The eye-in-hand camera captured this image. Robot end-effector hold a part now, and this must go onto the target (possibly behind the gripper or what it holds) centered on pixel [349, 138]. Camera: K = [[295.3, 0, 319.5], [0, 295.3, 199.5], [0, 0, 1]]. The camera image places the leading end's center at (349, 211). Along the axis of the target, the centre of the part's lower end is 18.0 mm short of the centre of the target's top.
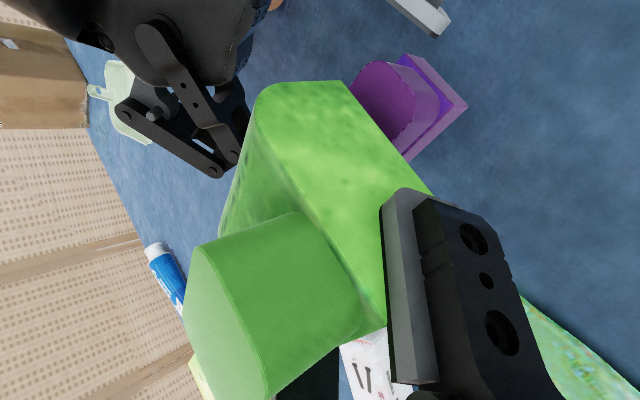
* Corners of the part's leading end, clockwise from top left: (340, 78), (478, 247), (356, 312), (280, 191)
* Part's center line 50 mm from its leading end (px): (218, 267)
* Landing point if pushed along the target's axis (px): (375, 200)

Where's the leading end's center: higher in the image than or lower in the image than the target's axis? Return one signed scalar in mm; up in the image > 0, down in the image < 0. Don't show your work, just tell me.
-27.7

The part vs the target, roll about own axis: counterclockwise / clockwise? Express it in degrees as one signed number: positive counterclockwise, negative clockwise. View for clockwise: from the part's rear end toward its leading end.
1.0

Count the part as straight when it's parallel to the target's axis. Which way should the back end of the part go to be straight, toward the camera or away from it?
Toward the camera, by 8.3°.

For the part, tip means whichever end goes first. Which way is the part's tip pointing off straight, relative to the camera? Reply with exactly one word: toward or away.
toward

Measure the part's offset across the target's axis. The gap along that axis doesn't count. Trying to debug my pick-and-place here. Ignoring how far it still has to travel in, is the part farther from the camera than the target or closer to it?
Closer

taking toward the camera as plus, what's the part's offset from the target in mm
+6.2 mm
